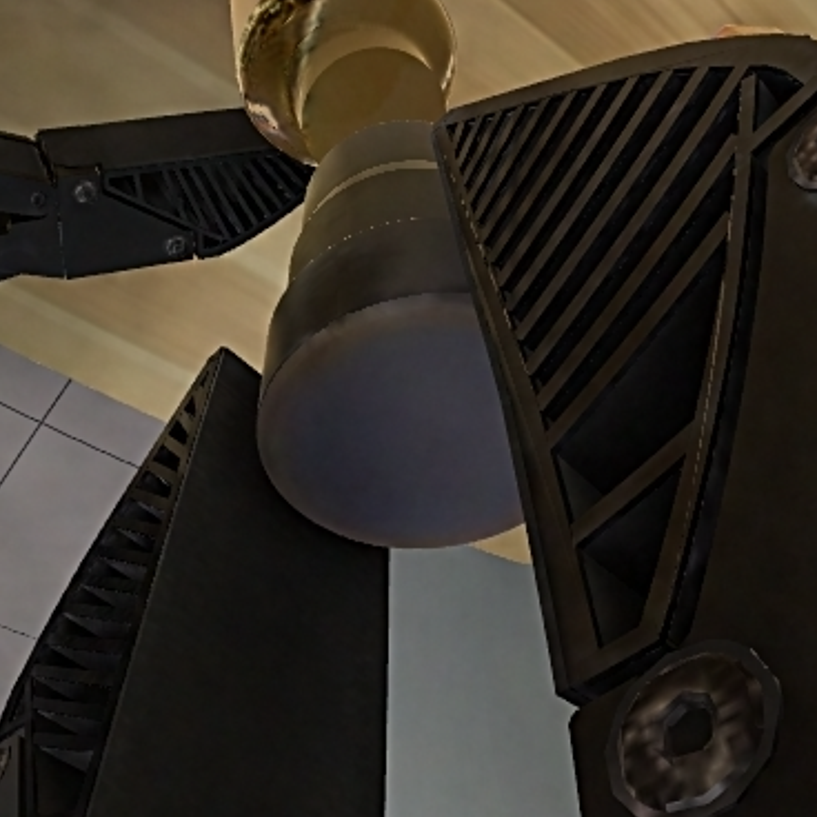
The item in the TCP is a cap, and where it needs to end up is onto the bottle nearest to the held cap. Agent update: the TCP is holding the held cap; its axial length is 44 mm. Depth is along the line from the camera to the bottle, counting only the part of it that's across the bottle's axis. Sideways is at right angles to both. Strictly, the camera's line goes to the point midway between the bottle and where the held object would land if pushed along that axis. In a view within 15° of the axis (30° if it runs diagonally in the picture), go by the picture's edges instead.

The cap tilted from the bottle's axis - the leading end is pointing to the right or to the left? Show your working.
Leading end at (402, 209)
30 mm back along its center line: (423, 344)
If it were straight, that would be at (460, 341)
The difference has a component of 34.1 px to the left
At about 9.52 px/mm, that's 34.1 / 9.52 = 3.6 mm
Its tail end leans asin(3.6 / 30) = 7° that way, so its leading end points to the right
=> right
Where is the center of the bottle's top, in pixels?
(375, 118)
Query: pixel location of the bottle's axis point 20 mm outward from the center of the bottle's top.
(398, 167)
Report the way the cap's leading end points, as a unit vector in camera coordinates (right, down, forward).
[-0.01, -0.51, 0.86]
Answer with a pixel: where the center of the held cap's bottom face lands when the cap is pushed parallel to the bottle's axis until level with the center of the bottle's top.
(364, 123)
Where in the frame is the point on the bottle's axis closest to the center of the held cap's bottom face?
(415, 203)
